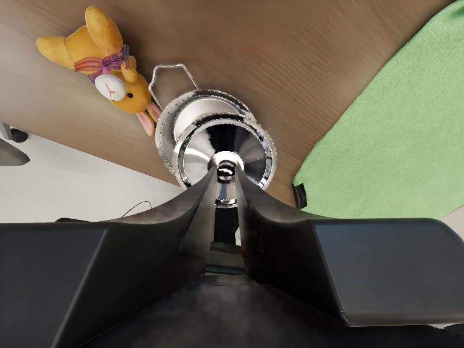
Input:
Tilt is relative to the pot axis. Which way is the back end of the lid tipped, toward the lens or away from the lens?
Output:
Toward the lens
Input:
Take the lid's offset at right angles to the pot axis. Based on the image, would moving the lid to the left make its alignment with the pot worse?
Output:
No
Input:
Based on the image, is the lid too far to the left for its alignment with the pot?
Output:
No
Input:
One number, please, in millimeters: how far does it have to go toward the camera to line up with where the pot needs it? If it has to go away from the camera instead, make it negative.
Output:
+13.4 mm
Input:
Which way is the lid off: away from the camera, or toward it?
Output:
away
